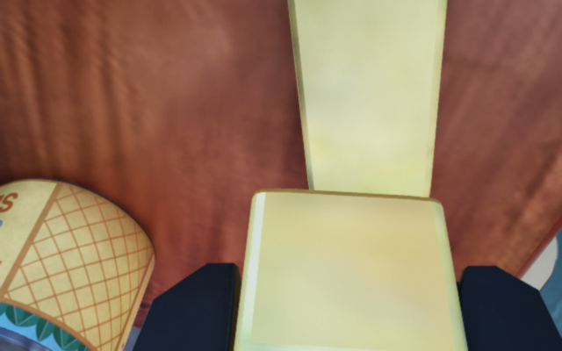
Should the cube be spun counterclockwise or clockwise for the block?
Counterclockwise

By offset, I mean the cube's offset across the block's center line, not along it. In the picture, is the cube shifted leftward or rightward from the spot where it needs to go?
It's shifted leftward.

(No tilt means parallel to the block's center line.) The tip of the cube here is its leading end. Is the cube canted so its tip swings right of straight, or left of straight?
Left

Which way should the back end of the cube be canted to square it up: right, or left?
It should be canted left.

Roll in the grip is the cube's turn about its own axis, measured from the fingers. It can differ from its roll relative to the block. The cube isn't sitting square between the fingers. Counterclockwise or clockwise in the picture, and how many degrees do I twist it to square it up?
Counterclockwise, 6.7°

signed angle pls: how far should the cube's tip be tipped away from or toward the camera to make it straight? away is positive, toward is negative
-2.4°
